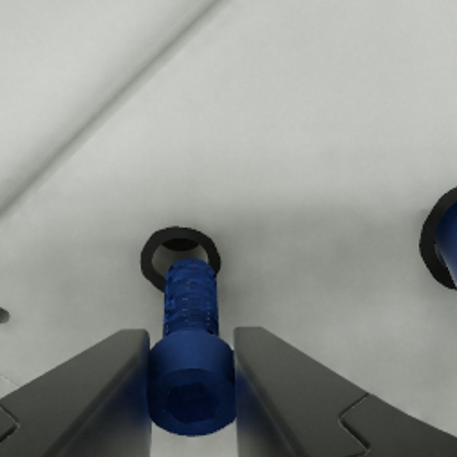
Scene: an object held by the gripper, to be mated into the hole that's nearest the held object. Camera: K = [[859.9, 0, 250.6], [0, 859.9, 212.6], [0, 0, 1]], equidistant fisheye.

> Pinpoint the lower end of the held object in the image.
[190, 279]
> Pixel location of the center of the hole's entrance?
[180, 261]
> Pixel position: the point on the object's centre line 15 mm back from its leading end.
[191, 340]
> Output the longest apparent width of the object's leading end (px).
52
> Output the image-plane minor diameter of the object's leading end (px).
42
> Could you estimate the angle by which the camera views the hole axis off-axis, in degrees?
33.1
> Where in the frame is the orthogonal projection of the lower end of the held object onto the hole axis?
[180, 268]
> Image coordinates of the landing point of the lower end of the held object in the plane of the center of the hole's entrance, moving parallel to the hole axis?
[190, 272]
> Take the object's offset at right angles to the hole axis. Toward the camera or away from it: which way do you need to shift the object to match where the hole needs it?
Toward
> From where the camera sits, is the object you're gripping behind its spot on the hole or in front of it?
Behind
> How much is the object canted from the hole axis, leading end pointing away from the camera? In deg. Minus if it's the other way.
-1.3
